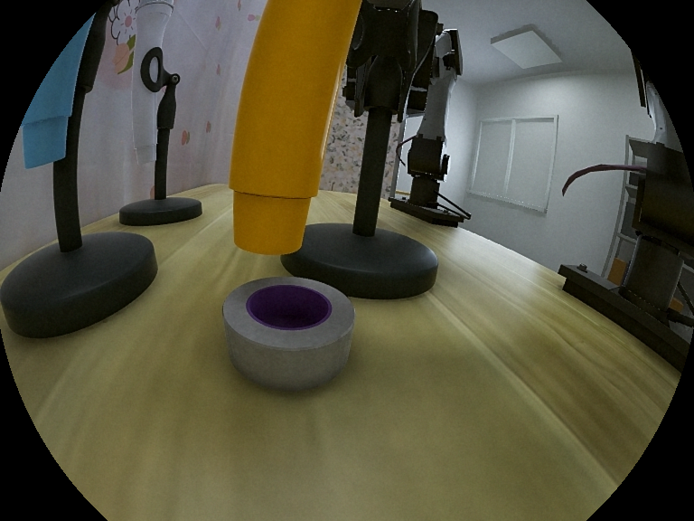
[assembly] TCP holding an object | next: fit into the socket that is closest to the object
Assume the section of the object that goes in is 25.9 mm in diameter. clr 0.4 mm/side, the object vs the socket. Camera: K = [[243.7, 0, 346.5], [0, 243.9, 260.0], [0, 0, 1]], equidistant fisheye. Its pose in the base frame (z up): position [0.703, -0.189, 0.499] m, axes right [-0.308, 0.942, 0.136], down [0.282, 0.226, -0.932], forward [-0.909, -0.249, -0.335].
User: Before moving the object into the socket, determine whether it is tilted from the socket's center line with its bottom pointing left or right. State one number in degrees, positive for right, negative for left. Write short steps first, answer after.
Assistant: Bottom at [267, 243]
50 mm back along its center line: [287, 99]
If it were straight, that would be at [282, 99]
The difference has a component of 5.7 px right
At about 3.0 px/mm, that's 5.7 / 3.0 = 1.9 mm
Its upper end leans asin(1.9 / 50) = 2° that way, so its bottom points left
So: -2

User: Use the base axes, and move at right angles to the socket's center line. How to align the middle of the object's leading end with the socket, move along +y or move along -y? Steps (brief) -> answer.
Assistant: Move right ≈ 8.1 mm, along [-0.54, 0.84, 0.00]
Move to the far side ≈ -13.2 mm, along [-0.84, -0.54, 0.00]
y: 8.1 × 0.84 + -13.2 × -0.54 = 13.9 mm
So: +y

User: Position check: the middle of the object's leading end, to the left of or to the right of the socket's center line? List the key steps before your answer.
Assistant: Bottom at [267, 243], socket at [289, 304]
Gap along the axis ≈ 16.7 mm
Pushed straight in, it lands at [266, 285]
Its miss has a component of 22.4 px left
Scale that way ≈ 2.78 px/mm
Offset = 22.4 / 2.78 = 8.1 mm
So: Left

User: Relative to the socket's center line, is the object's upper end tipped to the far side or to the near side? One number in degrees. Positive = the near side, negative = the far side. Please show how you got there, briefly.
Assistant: Bottom at [267, 243]
50 mm back along its center line: [287, 99]
If it were straight, that would be at [282, 99]
The difference has a component of 0.8 px to the near side
At about 0.8 px/mm, that's 0.8 / 0.8 = 1.0 mm
Its upper end leans asin(1.0 / 50) = 1° that way, so its bottom points to the far side
So: 1

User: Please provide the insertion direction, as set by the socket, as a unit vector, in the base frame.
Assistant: [0.00, 0.00, -1.00]

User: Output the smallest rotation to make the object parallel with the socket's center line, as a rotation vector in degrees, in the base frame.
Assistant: [2, 0, 0]

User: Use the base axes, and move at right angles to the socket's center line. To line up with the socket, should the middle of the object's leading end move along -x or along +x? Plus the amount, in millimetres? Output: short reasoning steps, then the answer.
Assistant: Move right ≈ 8.1 mm, along [-0.54, 0.84, 0.00]
Move to the far side ≈ -13.2 mm, along [-0.84, -0.54, 0.00]
x: 8.1 × -0.54 + -13.2 × -0.84 = 6.7 mm
So: 6.7 mm +x

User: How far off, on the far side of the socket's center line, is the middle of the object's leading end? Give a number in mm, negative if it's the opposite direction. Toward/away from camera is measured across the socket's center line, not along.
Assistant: 13.2

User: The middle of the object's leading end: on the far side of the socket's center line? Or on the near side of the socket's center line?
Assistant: Far side
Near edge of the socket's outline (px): [291, 328]
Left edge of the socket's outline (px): [249, 303]
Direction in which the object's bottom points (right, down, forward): [-0.18, 0.92, 0.34]
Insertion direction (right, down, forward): [-0.14, 0.93, 0.34]
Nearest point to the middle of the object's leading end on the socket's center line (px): [291, 257]
